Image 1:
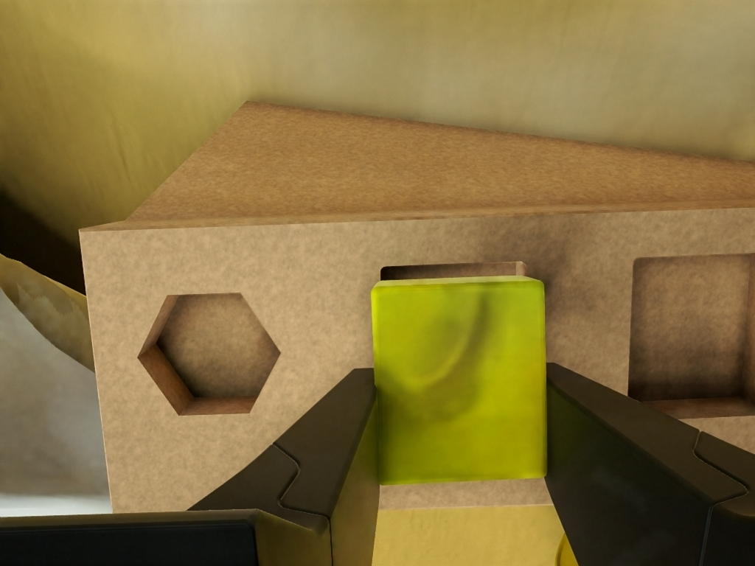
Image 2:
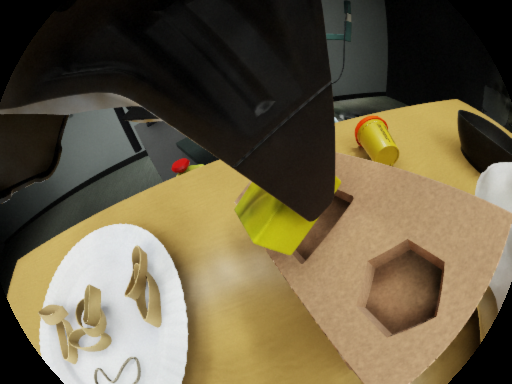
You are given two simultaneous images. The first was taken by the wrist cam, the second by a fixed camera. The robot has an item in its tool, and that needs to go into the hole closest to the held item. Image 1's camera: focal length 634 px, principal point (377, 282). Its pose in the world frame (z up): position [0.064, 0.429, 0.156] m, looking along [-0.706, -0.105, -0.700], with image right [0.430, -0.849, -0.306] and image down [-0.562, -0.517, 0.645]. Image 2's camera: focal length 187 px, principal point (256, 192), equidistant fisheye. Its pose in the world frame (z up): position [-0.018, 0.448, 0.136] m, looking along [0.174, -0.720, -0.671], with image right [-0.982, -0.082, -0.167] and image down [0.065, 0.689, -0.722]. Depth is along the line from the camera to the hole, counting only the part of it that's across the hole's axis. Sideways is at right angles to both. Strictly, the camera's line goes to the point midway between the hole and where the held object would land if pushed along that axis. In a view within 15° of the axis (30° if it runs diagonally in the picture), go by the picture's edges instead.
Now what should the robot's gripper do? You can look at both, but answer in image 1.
Tilt the item's rear end 2.1° to the left and 3.9° away from the viewer, pivoting on its leading end. Shift the item 1.7 mm to the right. Then guide it straight in.
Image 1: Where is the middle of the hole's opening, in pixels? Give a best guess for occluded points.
(454, 347)
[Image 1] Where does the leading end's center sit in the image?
(451, 363)
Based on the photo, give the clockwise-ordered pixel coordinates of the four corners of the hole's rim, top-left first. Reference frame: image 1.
(378, 266), (527, 260), (527, 424), (384, 428)
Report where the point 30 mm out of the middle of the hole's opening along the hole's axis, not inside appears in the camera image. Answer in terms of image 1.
(476, 400)
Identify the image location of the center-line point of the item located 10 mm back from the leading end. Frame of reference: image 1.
(458, 377)
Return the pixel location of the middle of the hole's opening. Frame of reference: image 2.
(309, 216)
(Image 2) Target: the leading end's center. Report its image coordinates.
(298, 206)
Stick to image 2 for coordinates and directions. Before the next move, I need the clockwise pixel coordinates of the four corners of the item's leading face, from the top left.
(302, 166), (343, 182), (291, 257), (264, 223)
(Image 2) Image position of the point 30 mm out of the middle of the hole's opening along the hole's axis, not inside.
(261, 177)
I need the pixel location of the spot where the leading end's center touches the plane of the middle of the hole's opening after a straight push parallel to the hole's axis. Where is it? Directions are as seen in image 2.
(311, 217)
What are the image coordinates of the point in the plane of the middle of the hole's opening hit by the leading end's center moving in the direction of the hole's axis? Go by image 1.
(445, 349)
